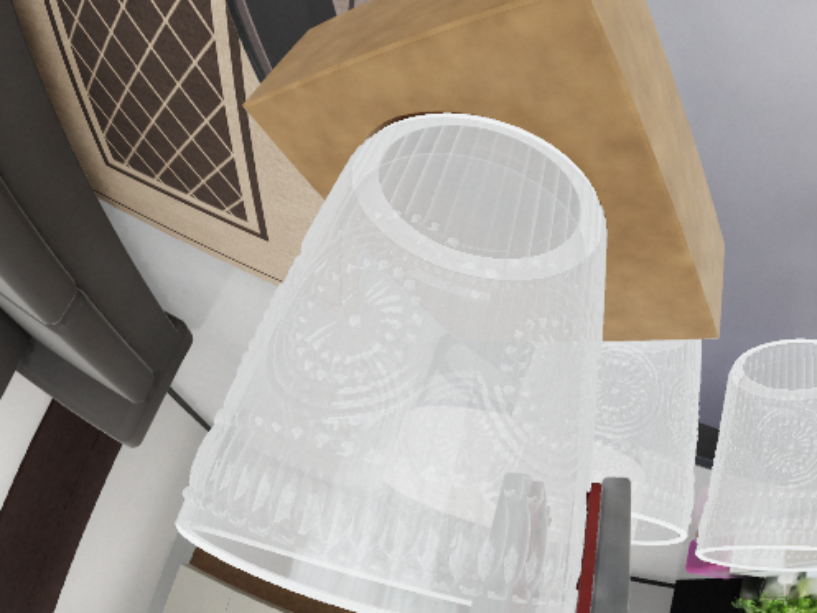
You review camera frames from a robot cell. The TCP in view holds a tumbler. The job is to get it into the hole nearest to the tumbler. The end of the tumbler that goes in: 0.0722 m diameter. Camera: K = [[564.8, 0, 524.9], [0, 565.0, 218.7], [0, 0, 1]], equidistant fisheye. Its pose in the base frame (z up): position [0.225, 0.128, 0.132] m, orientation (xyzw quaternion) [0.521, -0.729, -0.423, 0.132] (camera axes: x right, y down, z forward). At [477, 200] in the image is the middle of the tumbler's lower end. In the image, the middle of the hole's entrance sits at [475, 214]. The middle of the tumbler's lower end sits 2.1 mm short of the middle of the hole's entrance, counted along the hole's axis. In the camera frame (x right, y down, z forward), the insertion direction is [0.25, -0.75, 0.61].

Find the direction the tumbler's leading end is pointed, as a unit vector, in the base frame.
[0.07, 0.04, -1.00]
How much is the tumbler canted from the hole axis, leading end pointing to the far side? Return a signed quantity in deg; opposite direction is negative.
-1
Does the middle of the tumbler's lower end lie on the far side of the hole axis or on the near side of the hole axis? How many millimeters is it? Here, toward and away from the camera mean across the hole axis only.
near side, 9 mm
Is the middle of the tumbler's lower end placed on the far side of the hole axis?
no
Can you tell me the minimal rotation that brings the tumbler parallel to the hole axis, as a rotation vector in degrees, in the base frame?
[-3, 4, 0]
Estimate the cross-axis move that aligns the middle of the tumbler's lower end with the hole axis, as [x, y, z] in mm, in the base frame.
[-7.0, 5.4, 0.0]
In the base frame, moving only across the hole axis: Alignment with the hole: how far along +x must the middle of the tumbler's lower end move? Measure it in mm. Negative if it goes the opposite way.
-7
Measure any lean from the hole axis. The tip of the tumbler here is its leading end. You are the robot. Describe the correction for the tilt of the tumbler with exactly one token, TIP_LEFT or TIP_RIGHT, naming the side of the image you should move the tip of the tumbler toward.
TIP_RIGHT
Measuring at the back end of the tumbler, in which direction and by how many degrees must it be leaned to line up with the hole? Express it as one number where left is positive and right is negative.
+5°
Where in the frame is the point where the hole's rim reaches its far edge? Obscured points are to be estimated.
[450, 274]
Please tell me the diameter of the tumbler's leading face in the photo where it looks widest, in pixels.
244 px
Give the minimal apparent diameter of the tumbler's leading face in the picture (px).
147 px
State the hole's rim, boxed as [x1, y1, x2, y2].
[355, 112, 607, 289]
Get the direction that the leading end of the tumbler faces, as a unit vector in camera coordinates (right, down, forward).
[0.18, -0.79, 0.58]
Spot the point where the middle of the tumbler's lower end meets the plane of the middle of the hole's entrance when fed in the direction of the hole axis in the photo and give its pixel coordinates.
[479, 194]
